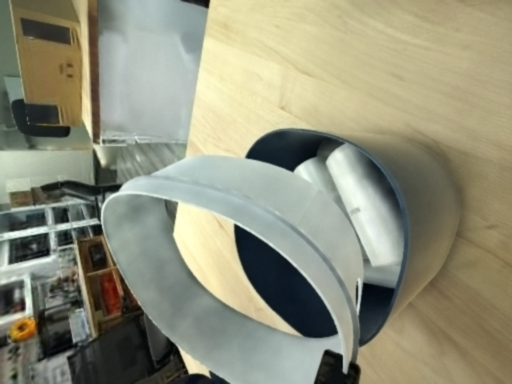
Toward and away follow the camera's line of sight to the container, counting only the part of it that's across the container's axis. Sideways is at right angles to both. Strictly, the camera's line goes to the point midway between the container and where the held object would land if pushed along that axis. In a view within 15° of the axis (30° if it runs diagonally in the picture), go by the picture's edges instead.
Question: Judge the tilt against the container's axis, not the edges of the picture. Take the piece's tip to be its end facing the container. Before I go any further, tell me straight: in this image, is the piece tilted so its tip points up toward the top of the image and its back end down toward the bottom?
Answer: Yes
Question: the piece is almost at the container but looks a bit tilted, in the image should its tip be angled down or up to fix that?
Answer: its tip should be angled down.
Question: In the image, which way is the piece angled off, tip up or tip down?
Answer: Tip up
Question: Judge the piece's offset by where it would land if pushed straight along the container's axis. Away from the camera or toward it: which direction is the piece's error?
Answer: Away from the camera.
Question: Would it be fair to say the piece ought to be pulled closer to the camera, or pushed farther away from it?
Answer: pulled
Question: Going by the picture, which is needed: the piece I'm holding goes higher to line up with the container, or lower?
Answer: higher
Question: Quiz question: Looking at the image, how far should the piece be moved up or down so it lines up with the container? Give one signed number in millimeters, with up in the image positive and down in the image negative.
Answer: +4.0 mm
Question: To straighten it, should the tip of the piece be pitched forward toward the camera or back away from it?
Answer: The tip should be pitched forward toward the camera.
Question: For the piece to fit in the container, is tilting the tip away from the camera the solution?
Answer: No
